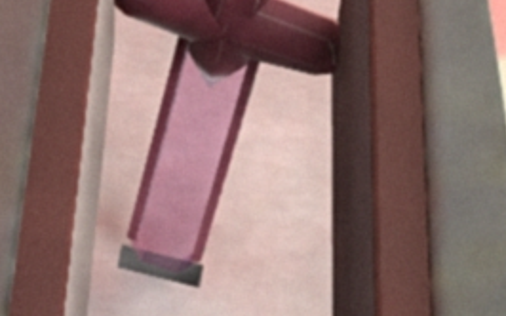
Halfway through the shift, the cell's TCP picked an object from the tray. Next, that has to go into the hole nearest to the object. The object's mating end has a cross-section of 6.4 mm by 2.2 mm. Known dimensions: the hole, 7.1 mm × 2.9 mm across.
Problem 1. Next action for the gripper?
Twist the object 7.5 degrees anticlockwise, as seen from its back end. Then push it straight in.
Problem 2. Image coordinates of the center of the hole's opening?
x=160, y=266
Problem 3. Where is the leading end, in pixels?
x=161, y=259
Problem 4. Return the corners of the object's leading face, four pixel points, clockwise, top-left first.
x=133, y=241, x=196, y=262, x=190, y=277, x=126, y=256
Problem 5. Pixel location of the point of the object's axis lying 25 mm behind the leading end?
x=227, y=21
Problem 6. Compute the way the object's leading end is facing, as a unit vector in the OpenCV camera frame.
[-0.18, 0.79, 0.59]
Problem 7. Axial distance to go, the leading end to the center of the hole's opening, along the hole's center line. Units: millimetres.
0.8 mm
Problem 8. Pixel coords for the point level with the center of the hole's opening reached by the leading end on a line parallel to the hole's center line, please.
x=159, y=266
